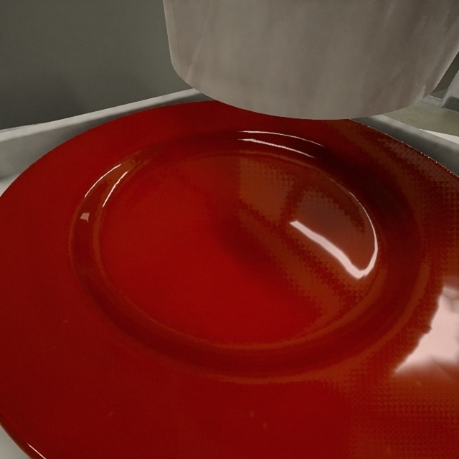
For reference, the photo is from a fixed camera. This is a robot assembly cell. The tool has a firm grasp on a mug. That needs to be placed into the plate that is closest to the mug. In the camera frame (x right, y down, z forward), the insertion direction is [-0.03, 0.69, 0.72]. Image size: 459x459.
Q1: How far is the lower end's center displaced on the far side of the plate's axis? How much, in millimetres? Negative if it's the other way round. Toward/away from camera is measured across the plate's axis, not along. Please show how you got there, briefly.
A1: Lower end at (300, 49), plate at (232, 182)
Gap along the axis ≈ 69.9 mm
Pushed straight in, it lands at (268, 212)
Its miss has a component of 26.6 px towards the camera
Scale that way ≈ 1.16 px/mm
Offset = 26.6 / 1.16 = 22.9 mm
Final answer: -22.9
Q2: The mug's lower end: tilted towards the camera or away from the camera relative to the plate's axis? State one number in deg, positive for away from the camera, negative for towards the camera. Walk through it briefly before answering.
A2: Lower end at (300, 49)
10 mm back along its center line: (307, 9)
If it were straight, that would be at (307, 8)
The difference has a component of 0.7 px towards the camera
At about 0.53 px/mm, that's 0.7 / 0.53 = 1.3 mm
Its rear end leans asin(1.3 / 10) = 7° that way, so its lower end points away from the camera
Final answer: 7
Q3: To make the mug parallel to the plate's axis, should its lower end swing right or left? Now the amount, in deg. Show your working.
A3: Lower end at (300, 49)
10 mm back along its center line: (307, 9)
If it were straight, that would be at (307, 8)
The difference has a component of 0.9 px left
At about 3.53 px/mm, that's 0.9 / 3.53 = 0.3 mm
Its rear end leans asin(0.3 / 10) = 2° that way, so its lower end points right
Final answer: 2° left
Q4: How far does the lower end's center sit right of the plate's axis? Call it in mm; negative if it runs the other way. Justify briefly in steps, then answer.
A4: Lower end at (300, 49), plate at (232, 182)
Gap along the axis ≈ 69.9 mm
Pushed straight in, it lands at (268, 212)
Its miss has a component of 39.1 px right
Scale that way ≈ 1.85 px/mm
Offset = 39.1 / 1.85 = 21.1 mm
Final answer: 21.1
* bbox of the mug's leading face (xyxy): [171, 11, 440, 119]
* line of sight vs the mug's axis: 72°
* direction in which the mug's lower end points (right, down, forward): [0.01, 0.60, 0.80]
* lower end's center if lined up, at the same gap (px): (240, 31)
